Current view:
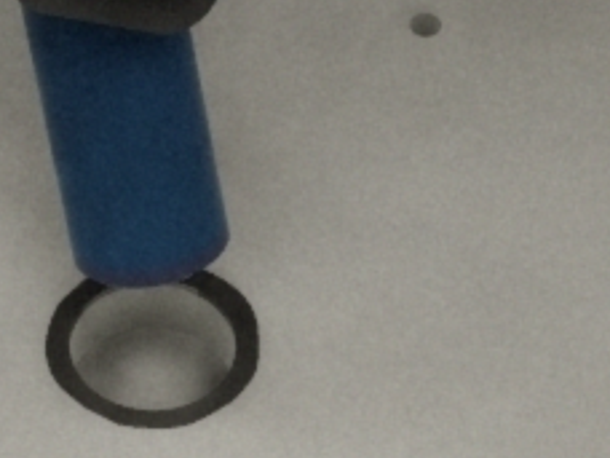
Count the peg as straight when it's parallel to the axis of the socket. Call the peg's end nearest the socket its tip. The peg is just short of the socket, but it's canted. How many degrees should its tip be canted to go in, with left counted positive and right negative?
+11°
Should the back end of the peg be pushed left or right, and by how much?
Right, 11°
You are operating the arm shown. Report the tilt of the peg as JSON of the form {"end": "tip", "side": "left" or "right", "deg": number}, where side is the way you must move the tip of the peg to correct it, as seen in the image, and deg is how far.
{"end": "tip", "side": "left", "deg": 11}
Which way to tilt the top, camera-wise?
Toward the camera.
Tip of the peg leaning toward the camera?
Yes
